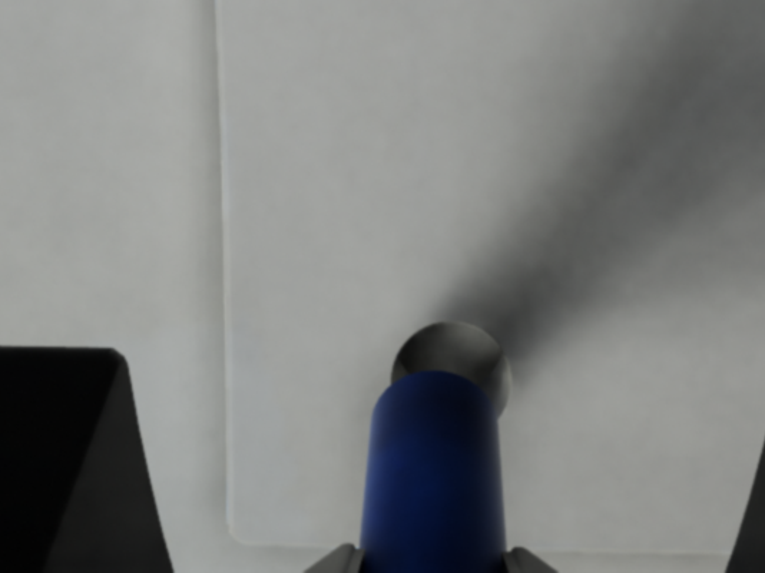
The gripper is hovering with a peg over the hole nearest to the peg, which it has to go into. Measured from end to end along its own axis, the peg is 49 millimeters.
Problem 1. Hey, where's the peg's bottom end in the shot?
(434, 425)

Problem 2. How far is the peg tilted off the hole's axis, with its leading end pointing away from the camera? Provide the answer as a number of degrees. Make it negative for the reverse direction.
0

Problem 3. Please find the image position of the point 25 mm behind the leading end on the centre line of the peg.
(433, 551)

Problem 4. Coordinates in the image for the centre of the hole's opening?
(449, 382)

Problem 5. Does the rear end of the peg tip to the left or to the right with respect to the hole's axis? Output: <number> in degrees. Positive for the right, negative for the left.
0

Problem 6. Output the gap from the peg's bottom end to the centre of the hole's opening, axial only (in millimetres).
10.2 mm

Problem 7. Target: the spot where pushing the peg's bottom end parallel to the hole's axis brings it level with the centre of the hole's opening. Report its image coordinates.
(435, 383)

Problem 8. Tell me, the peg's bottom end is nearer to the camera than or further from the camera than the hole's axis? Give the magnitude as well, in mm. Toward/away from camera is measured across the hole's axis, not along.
Further, 0.2 mm

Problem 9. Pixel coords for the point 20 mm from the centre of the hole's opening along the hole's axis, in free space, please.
(448, 469)
